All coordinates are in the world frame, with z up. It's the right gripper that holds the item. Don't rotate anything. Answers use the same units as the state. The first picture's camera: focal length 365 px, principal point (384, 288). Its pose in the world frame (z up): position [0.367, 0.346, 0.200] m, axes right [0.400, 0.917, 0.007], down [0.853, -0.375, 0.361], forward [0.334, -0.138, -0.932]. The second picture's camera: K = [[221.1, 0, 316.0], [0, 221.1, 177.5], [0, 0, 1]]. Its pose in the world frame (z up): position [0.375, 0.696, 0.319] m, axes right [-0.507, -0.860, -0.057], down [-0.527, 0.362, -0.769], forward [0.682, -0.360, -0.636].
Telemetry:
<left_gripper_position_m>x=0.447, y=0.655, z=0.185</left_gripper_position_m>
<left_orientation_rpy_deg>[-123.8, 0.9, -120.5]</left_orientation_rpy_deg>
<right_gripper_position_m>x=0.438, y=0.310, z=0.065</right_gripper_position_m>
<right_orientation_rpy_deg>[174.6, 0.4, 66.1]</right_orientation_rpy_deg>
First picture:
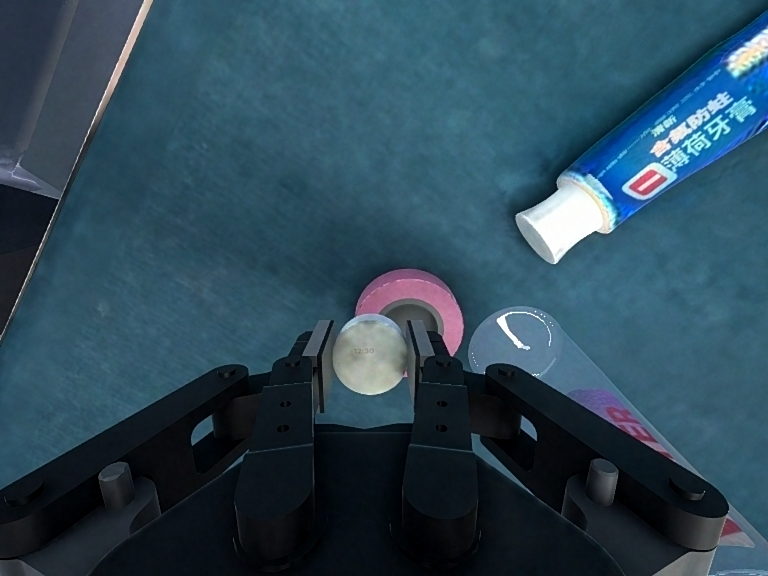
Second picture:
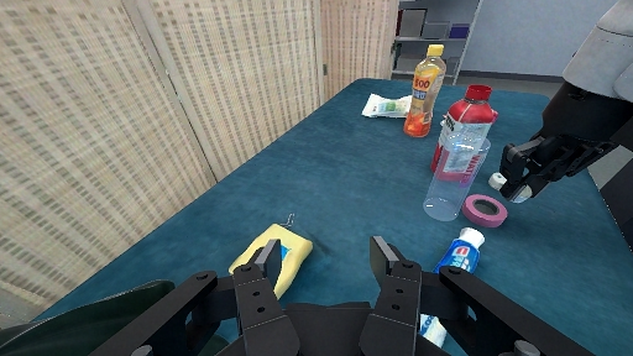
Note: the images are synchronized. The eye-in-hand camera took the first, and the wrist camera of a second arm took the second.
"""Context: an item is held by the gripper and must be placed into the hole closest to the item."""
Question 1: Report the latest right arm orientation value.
[174.6, 0.4, 66.1]

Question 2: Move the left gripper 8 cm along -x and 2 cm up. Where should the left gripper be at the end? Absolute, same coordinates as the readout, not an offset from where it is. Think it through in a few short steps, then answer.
Now at x=0.447, y=0.655, z=0.185
Move by x=-0.080, y=0.000, z=0.020
x: 0.447 - 0.080 = 0.367
y: 0.655 + 0.000 = 0.655
z: 0.185 + 0.020 = 0.205
Answer: x=0.367, y=0.655, z=0.205
